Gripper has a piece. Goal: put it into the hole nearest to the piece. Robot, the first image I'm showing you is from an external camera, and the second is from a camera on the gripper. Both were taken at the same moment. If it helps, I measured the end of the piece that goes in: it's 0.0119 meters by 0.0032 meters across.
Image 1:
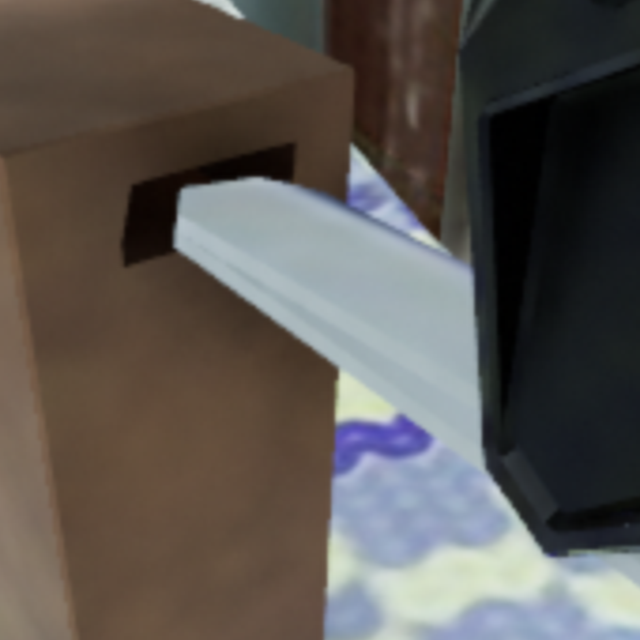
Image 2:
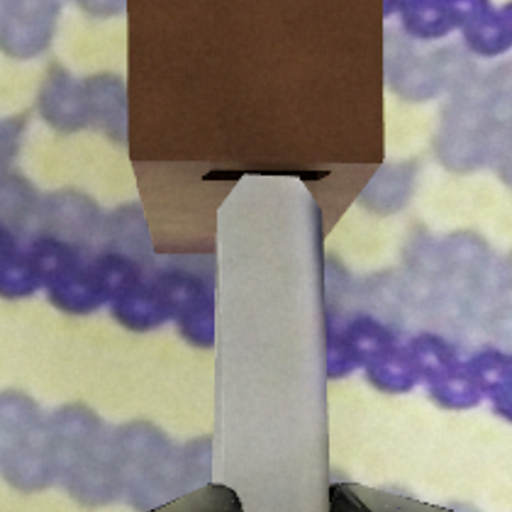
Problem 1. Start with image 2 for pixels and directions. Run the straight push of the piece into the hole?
No. Twist the piece 5° anticlockwise, as seen from its rear end. Then guide it straight in.
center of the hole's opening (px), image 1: (210, 203)
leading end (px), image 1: (217, 198)
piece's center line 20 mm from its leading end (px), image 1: (423, 322)
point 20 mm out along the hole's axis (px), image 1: (415, 327)
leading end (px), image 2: (269, 177)
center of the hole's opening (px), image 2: (265, 175)
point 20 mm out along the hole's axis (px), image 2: (267, 365)
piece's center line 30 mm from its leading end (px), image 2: (270, 463)
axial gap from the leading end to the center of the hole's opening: 0 mm
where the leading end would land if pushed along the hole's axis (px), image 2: (269, 174)
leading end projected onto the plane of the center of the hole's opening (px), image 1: (215, 197)
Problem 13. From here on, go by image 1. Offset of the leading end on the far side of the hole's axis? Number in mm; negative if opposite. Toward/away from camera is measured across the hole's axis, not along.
0
